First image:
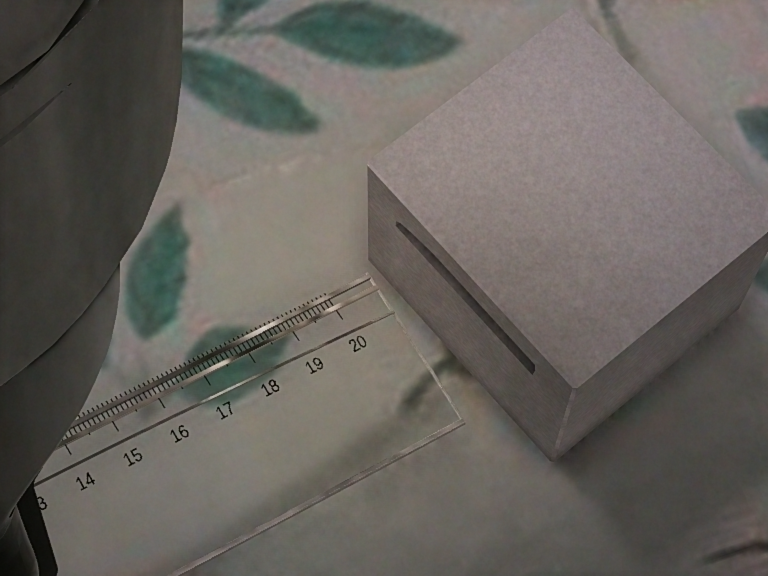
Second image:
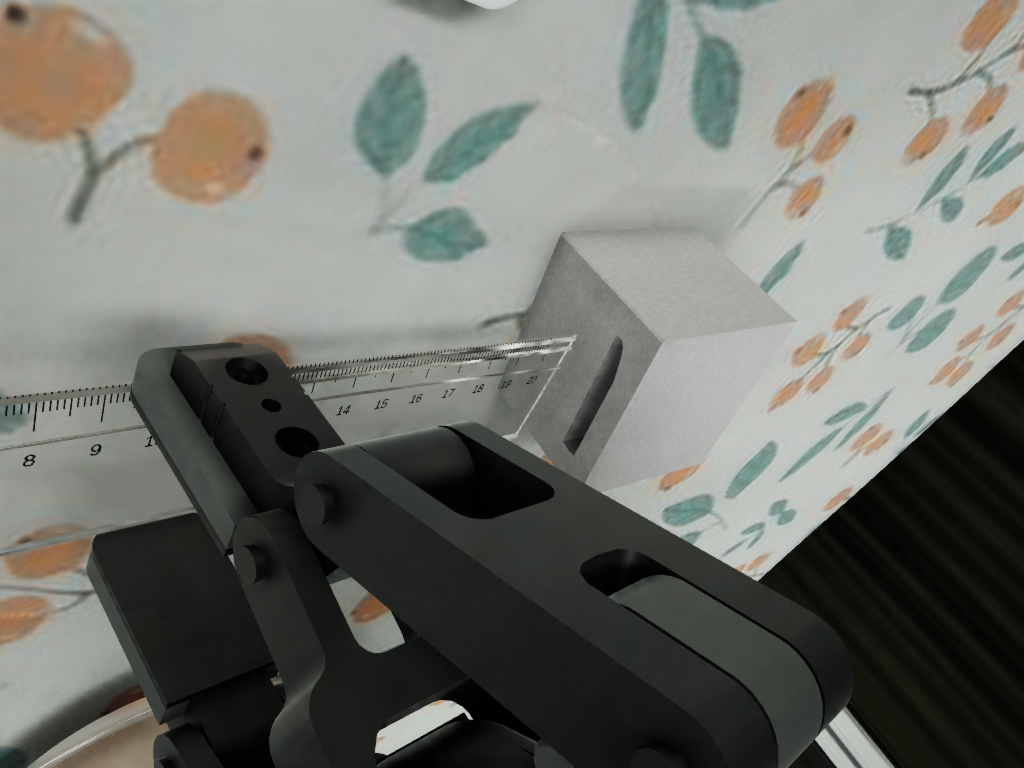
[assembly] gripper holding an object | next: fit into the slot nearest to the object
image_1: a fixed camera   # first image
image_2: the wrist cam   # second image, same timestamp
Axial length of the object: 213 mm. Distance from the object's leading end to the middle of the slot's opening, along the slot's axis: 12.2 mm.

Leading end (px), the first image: (417, 345)
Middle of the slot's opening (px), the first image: (464, 294)
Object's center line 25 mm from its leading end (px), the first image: (308, 402)
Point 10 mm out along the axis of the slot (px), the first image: (425, 324)
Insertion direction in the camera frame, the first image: [0.77, -0.59, 0.24]
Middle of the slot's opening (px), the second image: (594, 398)
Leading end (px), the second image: (545, 388)
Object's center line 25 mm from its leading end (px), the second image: (481, 400)
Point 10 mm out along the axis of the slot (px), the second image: (566, 404)
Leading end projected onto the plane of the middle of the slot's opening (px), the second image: (579, 382)
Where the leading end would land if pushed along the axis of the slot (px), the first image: (464, 309)
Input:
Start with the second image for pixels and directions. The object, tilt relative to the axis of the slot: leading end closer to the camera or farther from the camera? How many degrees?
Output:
12 degrees farther
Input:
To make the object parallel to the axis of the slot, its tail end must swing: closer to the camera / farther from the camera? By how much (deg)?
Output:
12 degrees farther
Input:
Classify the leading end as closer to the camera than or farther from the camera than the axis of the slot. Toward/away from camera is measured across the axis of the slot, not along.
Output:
Farther
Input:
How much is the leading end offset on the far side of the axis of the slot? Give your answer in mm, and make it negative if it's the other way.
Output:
5.0
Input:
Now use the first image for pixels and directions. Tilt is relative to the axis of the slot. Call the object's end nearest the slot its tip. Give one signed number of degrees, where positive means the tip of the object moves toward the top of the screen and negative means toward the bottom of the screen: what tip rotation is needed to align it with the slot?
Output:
10
